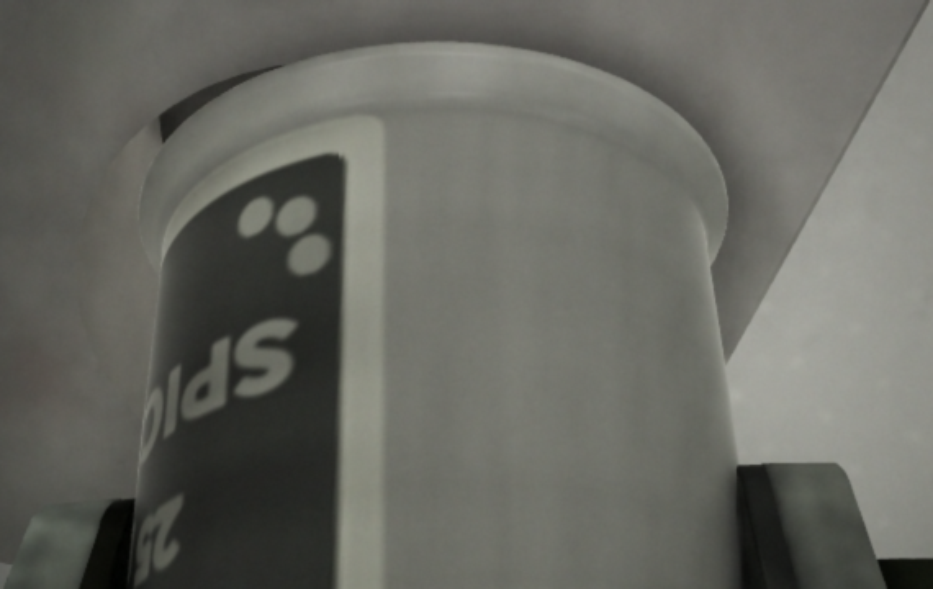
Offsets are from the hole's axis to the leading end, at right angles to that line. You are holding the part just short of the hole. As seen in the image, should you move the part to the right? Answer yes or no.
No

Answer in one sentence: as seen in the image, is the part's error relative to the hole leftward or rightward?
Its error is rightward.

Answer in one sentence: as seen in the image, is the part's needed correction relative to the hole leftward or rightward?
Its needed correction is leftward.

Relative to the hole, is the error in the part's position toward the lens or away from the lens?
Toward the lens

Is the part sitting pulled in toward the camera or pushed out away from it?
Pulled in toward the camera, 15.5 mm.

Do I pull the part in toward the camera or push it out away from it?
Push it out away from the camera, 15.5 mm.

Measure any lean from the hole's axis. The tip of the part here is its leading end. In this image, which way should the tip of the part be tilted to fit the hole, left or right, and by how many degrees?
Right, 3 degrees

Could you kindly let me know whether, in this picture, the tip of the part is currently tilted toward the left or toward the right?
The tip is tilted toward the left.

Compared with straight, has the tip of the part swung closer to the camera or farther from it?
closer
